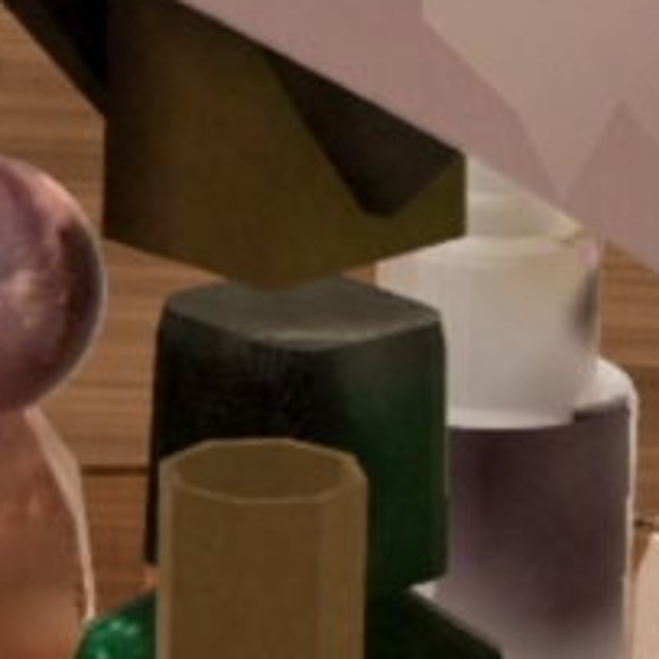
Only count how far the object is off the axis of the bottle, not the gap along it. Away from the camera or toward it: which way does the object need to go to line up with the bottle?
away
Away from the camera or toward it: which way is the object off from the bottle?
toward
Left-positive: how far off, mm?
-2 mm
